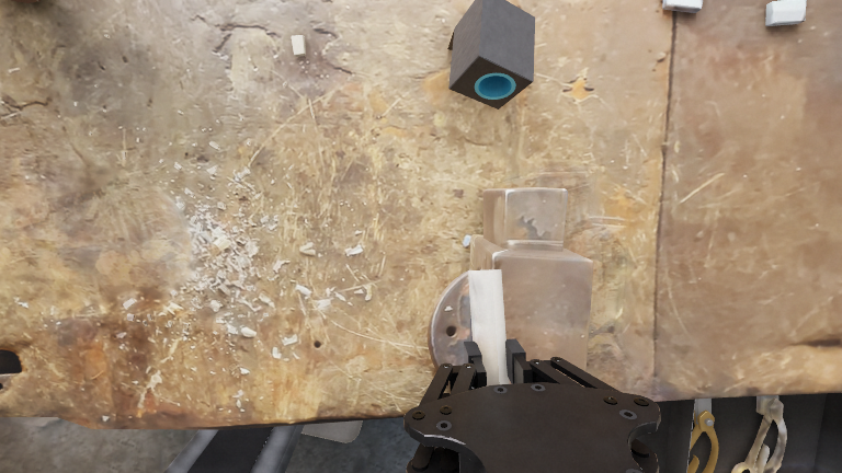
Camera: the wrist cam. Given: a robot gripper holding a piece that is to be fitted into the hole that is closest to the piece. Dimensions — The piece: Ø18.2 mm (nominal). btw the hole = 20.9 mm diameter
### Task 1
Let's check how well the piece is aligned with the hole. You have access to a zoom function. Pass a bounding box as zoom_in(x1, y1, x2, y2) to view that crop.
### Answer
zoom_in(310, 70, 700, 460)
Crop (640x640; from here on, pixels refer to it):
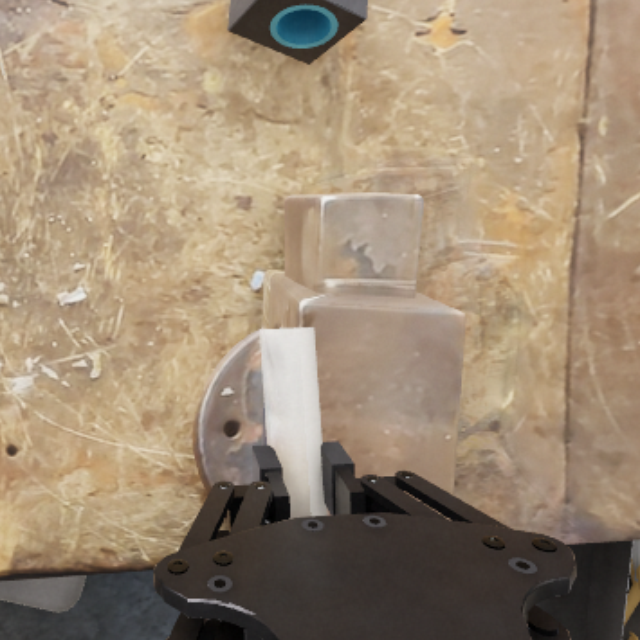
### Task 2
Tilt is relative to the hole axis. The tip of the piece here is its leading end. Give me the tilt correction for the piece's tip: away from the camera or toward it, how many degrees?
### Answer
Away from the camera, 12°
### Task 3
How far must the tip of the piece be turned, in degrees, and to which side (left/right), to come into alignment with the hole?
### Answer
7 degrees, right
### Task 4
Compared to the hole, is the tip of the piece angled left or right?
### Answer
Left.
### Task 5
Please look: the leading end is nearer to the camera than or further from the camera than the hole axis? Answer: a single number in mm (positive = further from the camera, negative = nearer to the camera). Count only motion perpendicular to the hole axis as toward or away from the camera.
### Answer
0.0
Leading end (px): (286, 327)
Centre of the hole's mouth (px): (303, 27)
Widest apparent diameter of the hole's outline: 55 px
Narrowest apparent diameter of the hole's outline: 35 px
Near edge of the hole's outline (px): (304, 8)
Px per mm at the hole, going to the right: 2.6
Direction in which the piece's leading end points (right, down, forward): [-0.05, -1.00, 0.06]
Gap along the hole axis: 118.8 mm
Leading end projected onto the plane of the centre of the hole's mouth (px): (304, 27)
